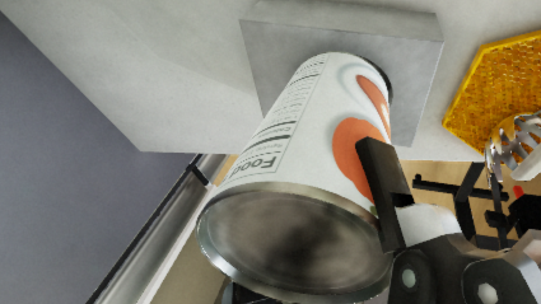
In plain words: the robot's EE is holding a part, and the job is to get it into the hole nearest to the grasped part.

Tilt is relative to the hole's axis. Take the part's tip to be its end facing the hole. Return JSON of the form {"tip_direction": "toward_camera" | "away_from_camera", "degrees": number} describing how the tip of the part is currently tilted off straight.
{"tip_direction": "away_from_camera", "degrees": 10}
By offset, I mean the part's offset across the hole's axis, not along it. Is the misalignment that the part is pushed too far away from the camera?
No
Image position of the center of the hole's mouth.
(345, 94)
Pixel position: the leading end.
(339, 97)
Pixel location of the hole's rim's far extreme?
(336, 126)
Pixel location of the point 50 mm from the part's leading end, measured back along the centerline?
(326, 142)
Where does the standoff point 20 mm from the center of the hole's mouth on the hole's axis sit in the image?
(341, 111)
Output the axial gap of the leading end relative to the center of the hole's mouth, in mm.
15.0 mm
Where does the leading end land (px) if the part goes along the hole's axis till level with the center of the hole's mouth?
(342, 84)
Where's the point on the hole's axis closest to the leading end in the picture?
(342, 107)
